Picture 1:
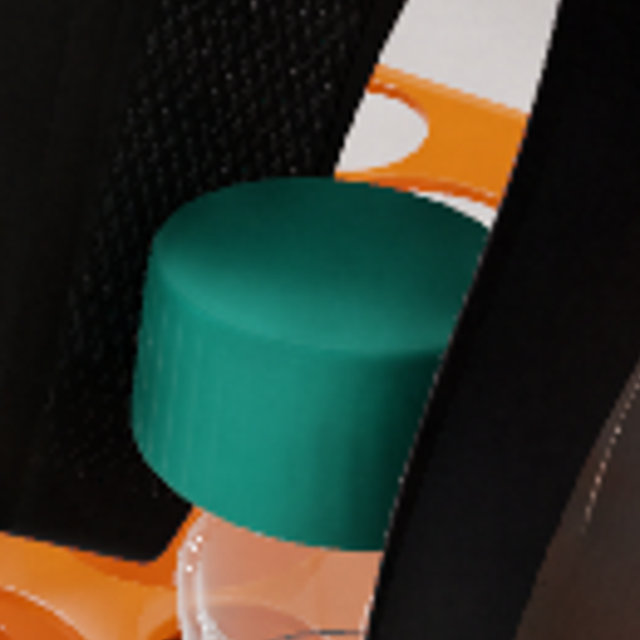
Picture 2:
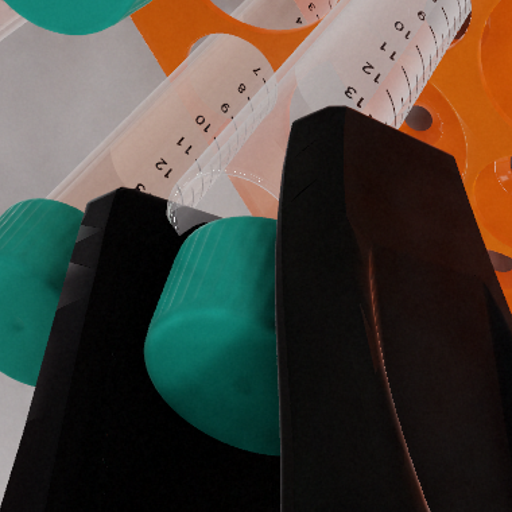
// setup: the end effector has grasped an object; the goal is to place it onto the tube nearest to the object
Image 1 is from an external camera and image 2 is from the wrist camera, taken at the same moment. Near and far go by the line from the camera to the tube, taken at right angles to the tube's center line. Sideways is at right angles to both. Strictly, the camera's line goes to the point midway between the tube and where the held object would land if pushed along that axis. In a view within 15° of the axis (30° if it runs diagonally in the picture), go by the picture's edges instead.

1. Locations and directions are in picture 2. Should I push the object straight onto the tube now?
Not yet. Swing the object's back end 8.8 degrees to the left and 5.0 degrees nearer to the camera, pivoting on its leading end. Shift the object 6.7 mm to the left. Then guide it straight on.
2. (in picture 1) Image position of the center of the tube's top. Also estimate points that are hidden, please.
(332, 577)
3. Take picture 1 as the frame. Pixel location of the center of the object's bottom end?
(328, 437)
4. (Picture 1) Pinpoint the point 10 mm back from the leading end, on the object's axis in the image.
(336, 278)
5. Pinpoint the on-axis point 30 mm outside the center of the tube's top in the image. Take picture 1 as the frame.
(302, 115)
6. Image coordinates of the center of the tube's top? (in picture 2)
(237, 235)
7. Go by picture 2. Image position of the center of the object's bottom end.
(277, 295)
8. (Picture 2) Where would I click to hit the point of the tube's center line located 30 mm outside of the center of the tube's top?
(83, 447)
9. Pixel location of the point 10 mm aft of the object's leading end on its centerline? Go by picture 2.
(246, 376)
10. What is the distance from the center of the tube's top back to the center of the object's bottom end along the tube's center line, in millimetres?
3.9 mm
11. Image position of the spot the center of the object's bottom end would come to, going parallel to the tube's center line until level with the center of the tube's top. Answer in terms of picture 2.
(292, 272)
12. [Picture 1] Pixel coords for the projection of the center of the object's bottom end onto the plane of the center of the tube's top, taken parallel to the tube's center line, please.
(331, 490)
